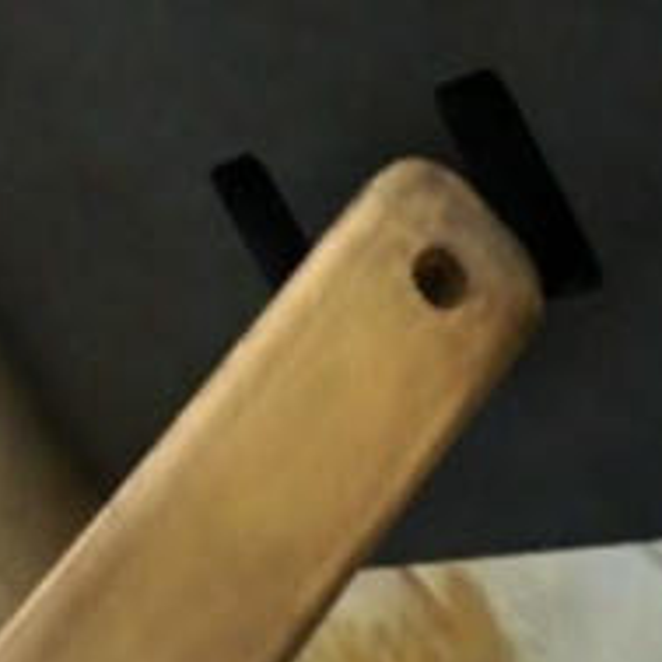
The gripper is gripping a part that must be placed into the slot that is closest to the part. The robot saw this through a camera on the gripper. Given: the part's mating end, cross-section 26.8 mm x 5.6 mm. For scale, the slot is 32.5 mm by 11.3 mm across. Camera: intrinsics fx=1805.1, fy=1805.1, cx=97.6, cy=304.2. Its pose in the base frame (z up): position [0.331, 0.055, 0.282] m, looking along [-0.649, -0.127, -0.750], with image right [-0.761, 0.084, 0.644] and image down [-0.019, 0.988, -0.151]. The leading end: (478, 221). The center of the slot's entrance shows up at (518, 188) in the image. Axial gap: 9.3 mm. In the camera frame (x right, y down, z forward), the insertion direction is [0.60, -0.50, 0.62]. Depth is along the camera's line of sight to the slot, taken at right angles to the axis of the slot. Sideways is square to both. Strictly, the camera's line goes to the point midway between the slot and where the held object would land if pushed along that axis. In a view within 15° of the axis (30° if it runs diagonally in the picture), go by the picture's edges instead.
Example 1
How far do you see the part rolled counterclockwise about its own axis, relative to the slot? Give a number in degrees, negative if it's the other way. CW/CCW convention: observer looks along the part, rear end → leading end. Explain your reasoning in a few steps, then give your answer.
Across its leading end, its midline runs from (424, 162) to (532, 279)
Matched to the slot, that would run from (439, 155) to (516, 286)
So it's rolled about 15° counterclockwise
=> +15
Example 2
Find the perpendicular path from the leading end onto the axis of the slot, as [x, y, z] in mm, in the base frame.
[-0.2, 0.3, 0.7]
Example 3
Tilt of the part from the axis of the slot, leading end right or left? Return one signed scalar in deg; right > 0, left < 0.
-4
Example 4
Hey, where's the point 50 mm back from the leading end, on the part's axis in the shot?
(283, 465)
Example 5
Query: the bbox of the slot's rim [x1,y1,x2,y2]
[426, 64, 611, 303]
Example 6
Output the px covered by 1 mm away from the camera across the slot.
6.2
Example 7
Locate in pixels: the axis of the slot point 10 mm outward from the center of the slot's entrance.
(481, 225)
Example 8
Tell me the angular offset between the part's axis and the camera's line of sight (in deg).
41°
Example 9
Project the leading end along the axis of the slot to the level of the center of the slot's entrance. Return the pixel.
(512, 186)
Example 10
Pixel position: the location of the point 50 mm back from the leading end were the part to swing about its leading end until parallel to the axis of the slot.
(258, 441)
